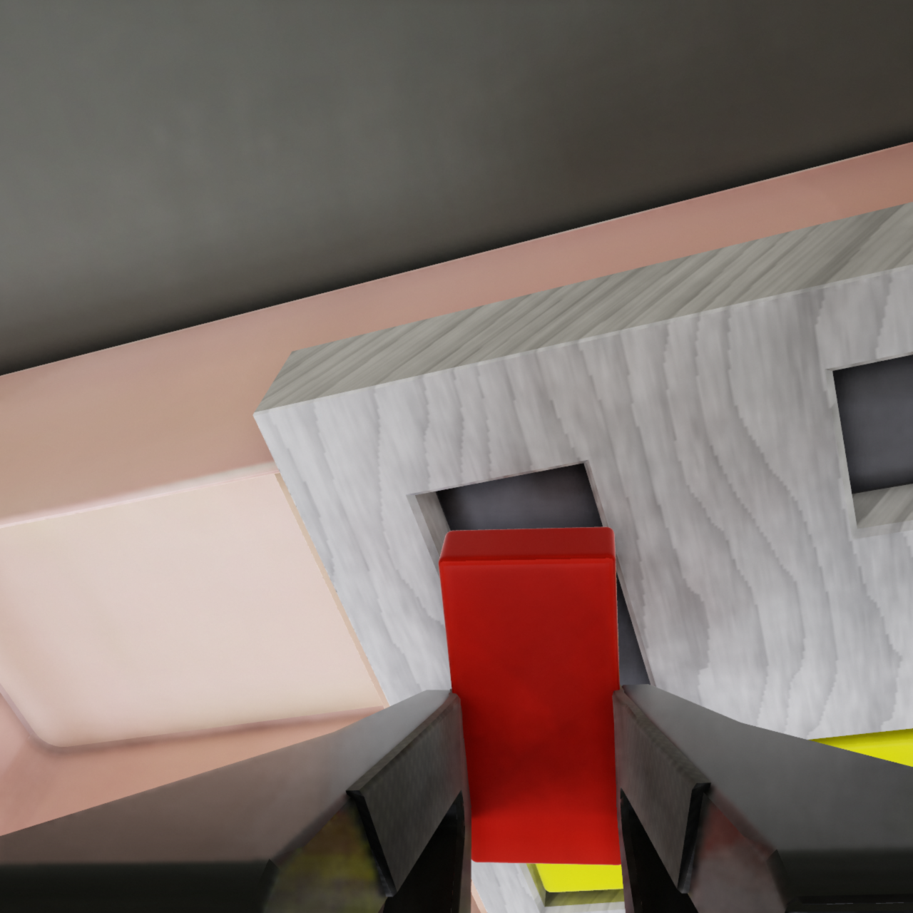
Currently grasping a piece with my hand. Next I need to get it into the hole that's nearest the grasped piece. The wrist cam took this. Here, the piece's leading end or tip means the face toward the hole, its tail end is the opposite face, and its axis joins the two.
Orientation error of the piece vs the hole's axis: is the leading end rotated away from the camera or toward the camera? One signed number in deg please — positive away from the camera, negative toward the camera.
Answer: 8
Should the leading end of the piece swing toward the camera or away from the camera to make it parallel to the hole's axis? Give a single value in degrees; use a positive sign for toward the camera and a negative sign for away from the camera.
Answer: 8
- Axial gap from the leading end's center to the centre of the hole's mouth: 11 mm
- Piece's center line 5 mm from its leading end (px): [537, 709]
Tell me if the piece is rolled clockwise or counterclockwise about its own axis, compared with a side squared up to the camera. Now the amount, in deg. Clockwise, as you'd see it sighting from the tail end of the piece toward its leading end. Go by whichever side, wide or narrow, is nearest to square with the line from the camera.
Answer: 7° counterclockwise
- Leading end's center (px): [539, 684]
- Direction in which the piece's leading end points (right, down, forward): [0.11, -0.40, 0.91]
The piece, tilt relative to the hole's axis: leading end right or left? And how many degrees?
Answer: 1° left
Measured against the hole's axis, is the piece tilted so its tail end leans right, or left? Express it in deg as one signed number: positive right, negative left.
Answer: 1
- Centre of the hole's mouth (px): [546, 625]
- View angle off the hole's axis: 41°
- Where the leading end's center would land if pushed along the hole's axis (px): [546, 624]
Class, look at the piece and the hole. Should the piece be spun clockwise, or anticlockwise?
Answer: anticlockwise
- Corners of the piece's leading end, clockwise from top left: [445, 527], [614, 523], [623, 823], [475, 821]
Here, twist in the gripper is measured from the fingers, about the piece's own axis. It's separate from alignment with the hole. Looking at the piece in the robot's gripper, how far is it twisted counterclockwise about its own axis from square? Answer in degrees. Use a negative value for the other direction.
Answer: 0
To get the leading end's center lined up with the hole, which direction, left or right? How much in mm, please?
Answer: 0 mm
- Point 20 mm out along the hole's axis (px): [534, 742]
